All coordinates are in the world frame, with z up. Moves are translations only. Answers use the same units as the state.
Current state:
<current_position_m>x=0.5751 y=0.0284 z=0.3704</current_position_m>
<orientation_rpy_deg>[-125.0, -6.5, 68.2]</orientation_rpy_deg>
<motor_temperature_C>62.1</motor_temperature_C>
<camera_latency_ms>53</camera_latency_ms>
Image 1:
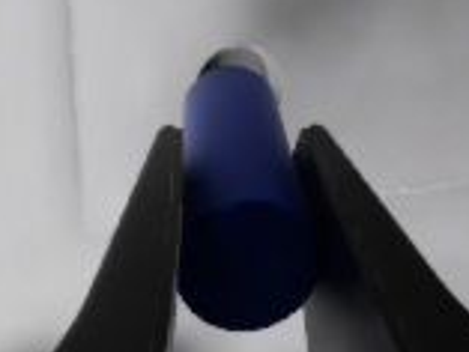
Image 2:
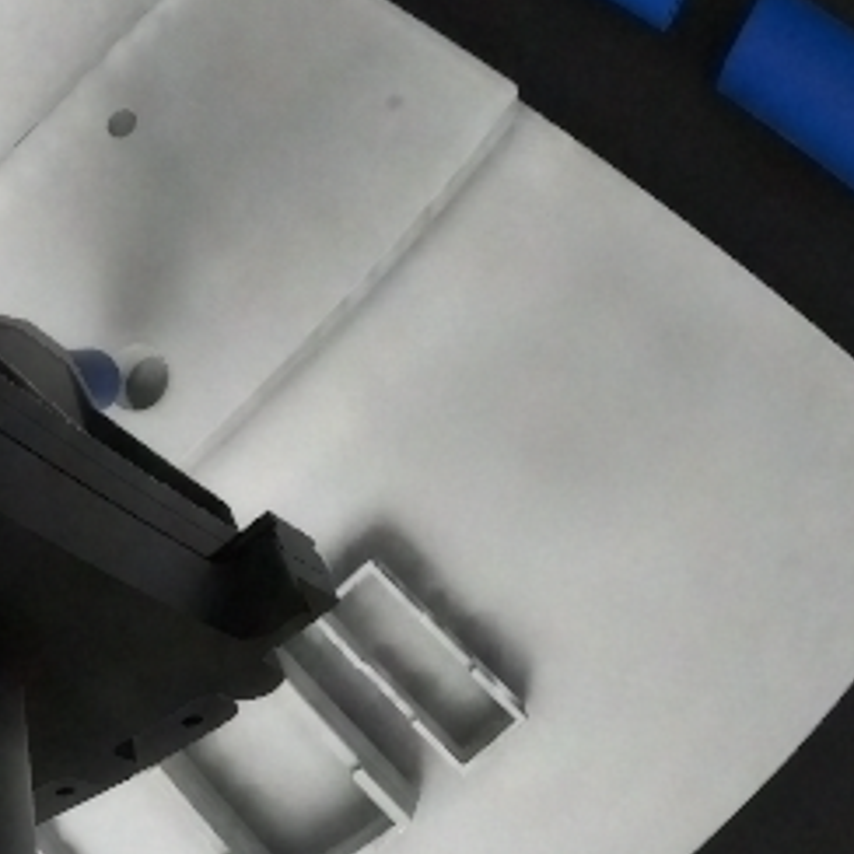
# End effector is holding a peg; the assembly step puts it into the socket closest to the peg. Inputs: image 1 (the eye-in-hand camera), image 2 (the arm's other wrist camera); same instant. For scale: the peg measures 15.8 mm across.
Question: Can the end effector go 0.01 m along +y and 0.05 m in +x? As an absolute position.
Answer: x=0.6251 y=0.0384 z=0.3704
